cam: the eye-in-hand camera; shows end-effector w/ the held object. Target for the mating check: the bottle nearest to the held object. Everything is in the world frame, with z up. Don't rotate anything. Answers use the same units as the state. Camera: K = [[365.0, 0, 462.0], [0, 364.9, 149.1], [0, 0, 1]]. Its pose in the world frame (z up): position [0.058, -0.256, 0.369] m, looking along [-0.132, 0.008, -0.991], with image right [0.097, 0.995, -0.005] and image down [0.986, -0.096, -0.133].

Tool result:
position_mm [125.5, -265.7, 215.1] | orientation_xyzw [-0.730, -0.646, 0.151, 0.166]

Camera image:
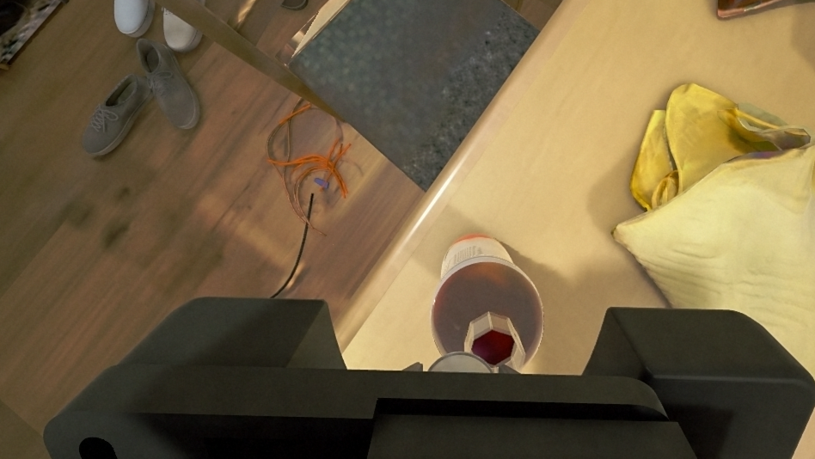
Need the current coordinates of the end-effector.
[125.5, -265.7, 215.1]

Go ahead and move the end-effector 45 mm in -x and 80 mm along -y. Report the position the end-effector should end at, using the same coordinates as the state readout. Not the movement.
[80.5, -345.7, 215.1]

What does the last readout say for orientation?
[-0.730, -0.646, 0.151, 0.166]
